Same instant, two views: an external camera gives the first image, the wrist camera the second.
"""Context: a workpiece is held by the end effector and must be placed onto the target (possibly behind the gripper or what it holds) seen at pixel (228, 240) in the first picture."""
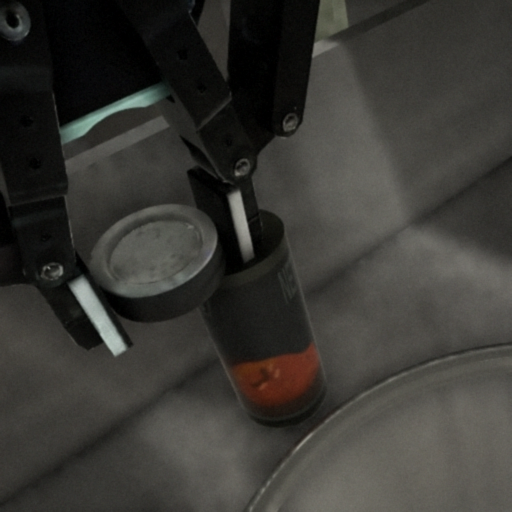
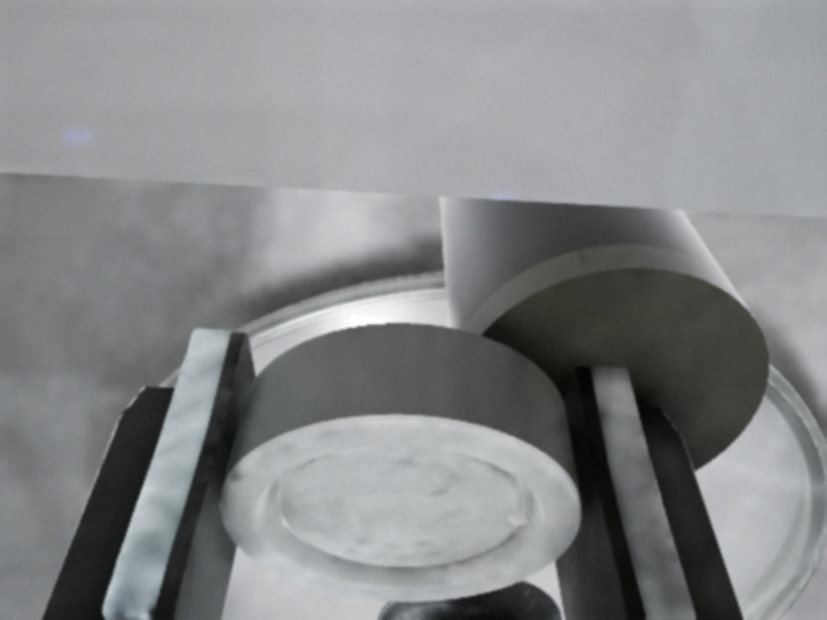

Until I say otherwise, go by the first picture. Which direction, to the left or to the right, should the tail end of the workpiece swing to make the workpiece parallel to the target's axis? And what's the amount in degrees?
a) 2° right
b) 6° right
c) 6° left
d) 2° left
d
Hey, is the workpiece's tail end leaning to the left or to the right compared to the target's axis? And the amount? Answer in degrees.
2° right
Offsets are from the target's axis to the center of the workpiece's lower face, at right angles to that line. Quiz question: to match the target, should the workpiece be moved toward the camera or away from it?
Away from it
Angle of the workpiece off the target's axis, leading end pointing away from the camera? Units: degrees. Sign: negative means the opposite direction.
9
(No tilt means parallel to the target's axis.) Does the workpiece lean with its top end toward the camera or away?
toward
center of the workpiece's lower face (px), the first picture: [165, 273]
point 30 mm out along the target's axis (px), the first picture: [202, 165]
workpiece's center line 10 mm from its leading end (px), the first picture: [155, 251]
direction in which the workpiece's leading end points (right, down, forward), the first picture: [0.17, 0.70, 0.69]
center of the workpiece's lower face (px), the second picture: [404, 434]
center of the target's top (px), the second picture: [608, 399]
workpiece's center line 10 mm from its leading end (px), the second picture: [402, 505]
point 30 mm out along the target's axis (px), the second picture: [683, 617]
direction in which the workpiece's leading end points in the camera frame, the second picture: [0.01, -0.70, 0.71]
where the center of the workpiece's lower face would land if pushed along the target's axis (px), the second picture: [404, 411]
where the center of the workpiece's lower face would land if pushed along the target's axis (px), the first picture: [169, 282]
